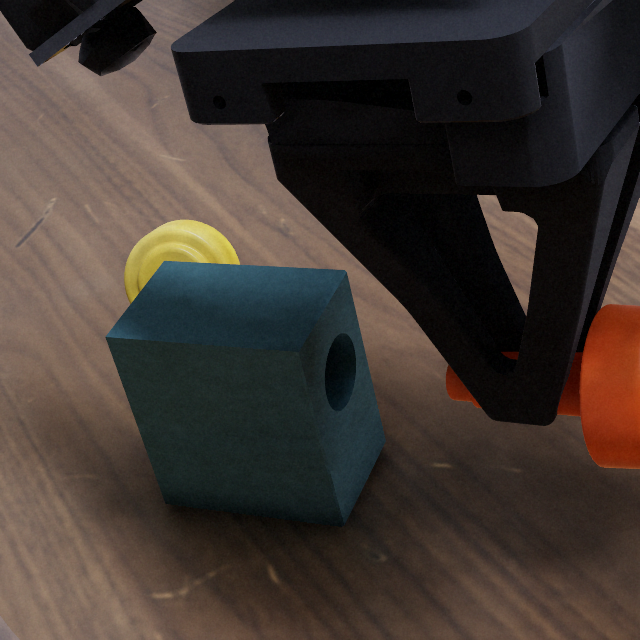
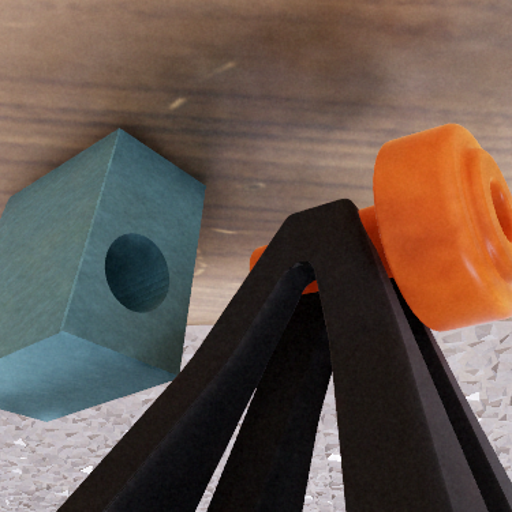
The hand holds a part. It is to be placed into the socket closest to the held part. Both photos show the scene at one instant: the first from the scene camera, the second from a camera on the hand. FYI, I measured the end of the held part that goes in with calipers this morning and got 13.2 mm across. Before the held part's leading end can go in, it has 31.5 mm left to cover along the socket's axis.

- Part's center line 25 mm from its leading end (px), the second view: (370, 243)
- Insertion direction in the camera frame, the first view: [-0.91, -0.06, 0.41]
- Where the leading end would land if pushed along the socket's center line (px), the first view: (323, 367)

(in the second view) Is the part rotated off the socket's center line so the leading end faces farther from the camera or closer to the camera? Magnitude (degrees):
1° farther
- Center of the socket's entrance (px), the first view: (340, 372)
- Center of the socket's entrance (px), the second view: (138, 271)

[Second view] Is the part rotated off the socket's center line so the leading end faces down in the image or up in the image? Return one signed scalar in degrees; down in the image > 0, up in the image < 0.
-6

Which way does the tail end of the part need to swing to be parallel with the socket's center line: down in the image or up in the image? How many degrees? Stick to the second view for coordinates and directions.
6° up
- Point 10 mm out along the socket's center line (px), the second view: (168, 258)
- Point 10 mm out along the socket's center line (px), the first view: (380, 375)
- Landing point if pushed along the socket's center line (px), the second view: (157, 313)
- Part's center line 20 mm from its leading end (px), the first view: (539, 382)
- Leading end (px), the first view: (454, 378)

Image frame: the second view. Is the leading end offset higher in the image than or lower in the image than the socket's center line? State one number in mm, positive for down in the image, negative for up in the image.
10

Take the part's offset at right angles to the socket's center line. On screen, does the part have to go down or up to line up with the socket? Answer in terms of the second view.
Up

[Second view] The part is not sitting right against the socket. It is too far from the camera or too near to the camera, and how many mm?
Too far from the camera, by 1 mm.

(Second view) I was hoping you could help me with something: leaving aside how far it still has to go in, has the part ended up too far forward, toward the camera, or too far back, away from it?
back
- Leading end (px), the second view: (263, 270)
